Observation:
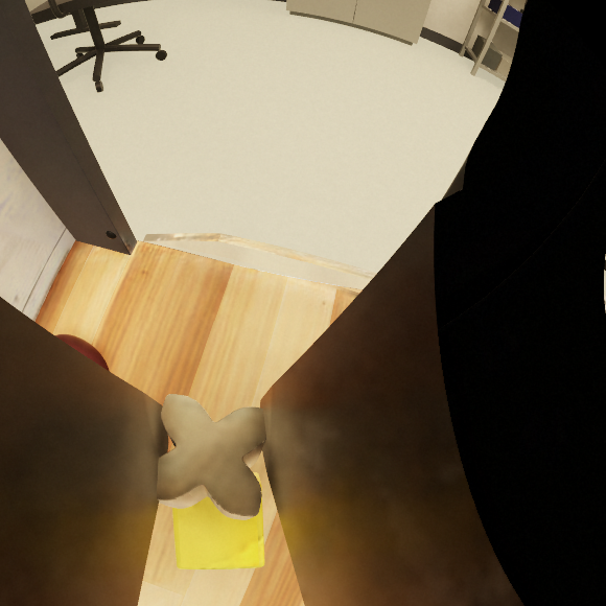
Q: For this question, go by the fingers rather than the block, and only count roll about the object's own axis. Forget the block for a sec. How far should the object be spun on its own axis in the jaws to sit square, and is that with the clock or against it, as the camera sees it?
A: 13 degrees against the clock
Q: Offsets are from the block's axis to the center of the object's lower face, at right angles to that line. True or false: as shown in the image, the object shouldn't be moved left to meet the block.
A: True
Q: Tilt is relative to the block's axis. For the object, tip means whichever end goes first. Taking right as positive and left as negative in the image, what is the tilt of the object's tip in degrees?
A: -2°
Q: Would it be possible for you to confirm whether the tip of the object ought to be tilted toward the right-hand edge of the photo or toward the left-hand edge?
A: It ought to be tilted toward the right-hand edge.
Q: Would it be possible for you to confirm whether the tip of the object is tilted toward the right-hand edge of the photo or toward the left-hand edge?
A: It is tilted toward the left-hand edge.
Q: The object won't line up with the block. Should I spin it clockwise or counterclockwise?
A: Spin it 13° counterclockwise.
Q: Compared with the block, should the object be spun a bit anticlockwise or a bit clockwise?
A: anticlockwise
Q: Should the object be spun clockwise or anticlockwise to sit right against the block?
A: anticlockwise
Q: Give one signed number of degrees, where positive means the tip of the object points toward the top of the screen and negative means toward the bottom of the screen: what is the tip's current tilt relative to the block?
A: -18
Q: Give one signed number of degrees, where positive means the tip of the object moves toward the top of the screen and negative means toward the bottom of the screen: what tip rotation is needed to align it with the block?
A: 18
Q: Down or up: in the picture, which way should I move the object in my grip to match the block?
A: down
